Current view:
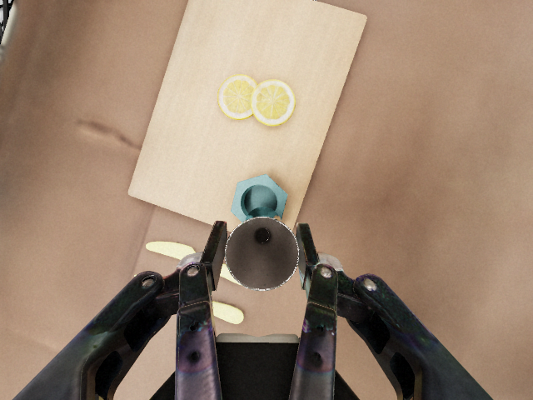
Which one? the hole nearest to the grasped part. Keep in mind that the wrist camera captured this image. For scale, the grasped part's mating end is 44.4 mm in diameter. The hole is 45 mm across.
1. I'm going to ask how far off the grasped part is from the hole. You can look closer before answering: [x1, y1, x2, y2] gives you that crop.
[170, 150, 320, 300]
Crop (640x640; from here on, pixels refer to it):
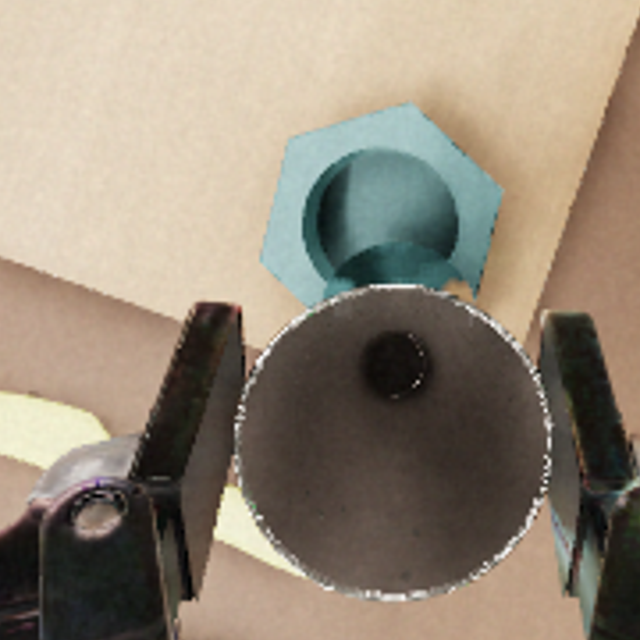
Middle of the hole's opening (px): [379, 226]
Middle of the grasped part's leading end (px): [397, 321]
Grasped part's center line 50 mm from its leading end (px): [396, 356]
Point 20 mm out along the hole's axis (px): [372, 228]
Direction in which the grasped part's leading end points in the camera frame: [-0.01, -0.03, 1.00]
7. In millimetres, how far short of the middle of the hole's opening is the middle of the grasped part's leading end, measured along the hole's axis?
Can't tell exactly when looking along the axis: about 0 to 26 mm. A side view would help.
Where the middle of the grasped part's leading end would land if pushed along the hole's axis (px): [399, 318]
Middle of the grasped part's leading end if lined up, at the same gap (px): [377, 226]
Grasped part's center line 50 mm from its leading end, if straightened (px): [380, 354]
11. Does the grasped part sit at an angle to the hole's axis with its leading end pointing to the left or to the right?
Left
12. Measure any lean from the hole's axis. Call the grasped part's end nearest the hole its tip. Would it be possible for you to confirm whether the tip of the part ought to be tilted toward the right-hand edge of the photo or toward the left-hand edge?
It ought to be tilted toward the right-hand edge.
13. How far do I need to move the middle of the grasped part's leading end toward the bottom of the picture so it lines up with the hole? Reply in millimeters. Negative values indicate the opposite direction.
-26.5
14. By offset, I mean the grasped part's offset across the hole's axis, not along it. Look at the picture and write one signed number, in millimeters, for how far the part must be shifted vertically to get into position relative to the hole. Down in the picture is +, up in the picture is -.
-26.5 mm
